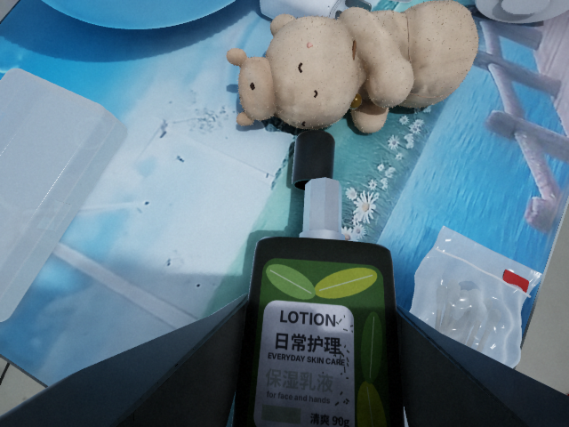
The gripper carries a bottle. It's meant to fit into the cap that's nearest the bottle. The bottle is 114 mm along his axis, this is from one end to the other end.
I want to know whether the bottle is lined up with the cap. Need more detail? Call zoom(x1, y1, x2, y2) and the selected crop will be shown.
zoom(230, 160, 420, 350)
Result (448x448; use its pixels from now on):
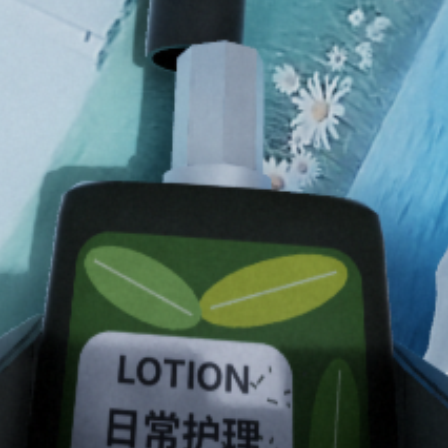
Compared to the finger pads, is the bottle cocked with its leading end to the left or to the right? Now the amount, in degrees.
right, 0.3 degrees
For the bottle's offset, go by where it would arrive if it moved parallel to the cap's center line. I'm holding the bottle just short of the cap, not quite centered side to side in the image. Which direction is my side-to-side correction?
Leftward.
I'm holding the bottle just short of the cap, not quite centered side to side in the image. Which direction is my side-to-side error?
Rightward.
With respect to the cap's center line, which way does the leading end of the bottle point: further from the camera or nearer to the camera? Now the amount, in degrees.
further, 7.6 degrees
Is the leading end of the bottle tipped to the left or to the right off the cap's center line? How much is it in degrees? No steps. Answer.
left, 1.4 degrees
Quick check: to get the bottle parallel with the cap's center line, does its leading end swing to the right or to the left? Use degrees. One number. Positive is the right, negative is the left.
+1.4
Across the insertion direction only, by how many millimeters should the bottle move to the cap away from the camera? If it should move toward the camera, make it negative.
+14 mm
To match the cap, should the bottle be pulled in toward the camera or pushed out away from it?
Pushed out
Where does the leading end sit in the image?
(220, 60)
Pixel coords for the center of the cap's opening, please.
(193, 61)
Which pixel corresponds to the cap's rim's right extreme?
(235, 63)
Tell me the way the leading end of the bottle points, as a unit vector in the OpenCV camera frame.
[0.08, -0.94, 0.33]
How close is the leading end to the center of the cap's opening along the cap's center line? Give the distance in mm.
4 mm
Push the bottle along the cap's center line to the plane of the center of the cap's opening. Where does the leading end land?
(221, 41)
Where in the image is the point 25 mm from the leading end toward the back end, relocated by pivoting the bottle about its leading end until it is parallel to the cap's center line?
(212, 188)
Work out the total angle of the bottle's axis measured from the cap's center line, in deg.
7.7 degrees
